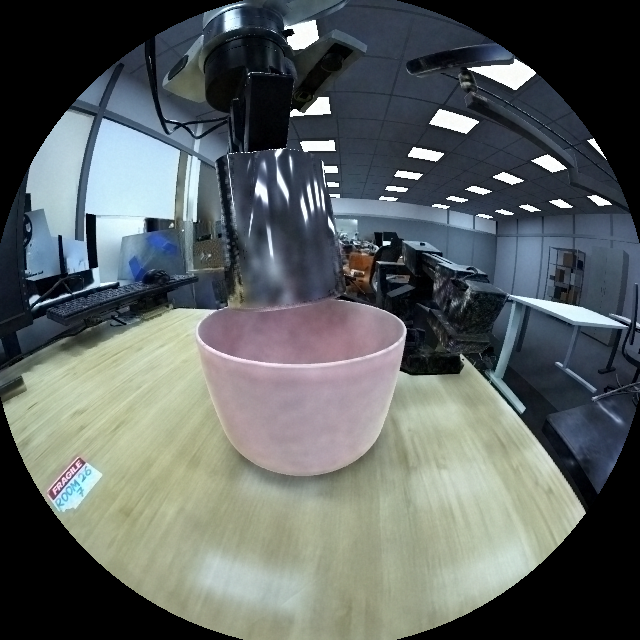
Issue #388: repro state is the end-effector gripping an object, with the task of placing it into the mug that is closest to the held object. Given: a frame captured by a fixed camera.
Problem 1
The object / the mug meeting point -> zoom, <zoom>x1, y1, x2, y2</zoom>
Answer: <zoom>120, 80, 510, 470</zoom>
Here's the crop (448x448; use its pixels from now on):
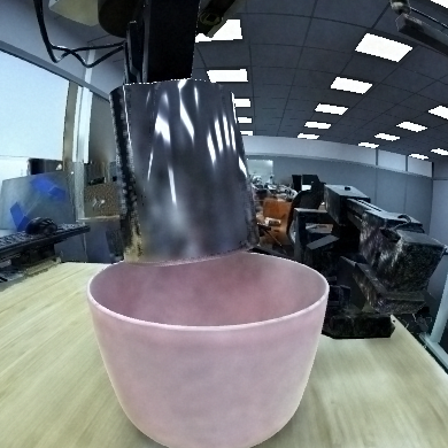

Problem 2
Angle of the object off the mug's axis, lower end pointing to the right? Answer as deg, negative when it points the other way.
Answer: 8

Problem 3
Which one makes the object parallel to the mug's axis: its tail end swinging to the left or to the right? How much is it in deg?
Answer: Right, 8°

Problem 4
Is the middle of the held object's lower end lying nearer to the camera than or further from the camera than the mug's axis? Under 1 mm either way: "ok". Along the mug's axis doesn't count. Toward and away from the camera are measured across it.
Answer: Further

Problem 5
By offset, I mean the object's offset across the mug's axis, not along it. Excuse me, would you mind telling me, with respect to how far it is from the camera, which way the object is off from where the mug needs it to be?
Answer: Too far from the camera

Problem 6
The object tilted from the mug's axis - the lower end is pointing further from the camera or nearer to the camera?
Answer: Nearer

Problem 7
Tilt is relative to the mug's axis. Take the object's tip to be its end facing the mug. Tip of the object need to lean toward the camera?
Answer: No
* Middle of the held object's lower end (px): [192, 251]
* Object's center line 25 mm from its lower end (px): [186, 206]
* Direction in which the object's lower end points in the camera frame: [0.12, 0.96, 0.25]
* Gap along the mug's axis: 10 mm
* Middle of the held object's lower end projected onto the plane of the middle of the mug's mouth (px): [192, 267]
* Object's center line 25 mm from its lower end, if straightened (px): [192, 206]
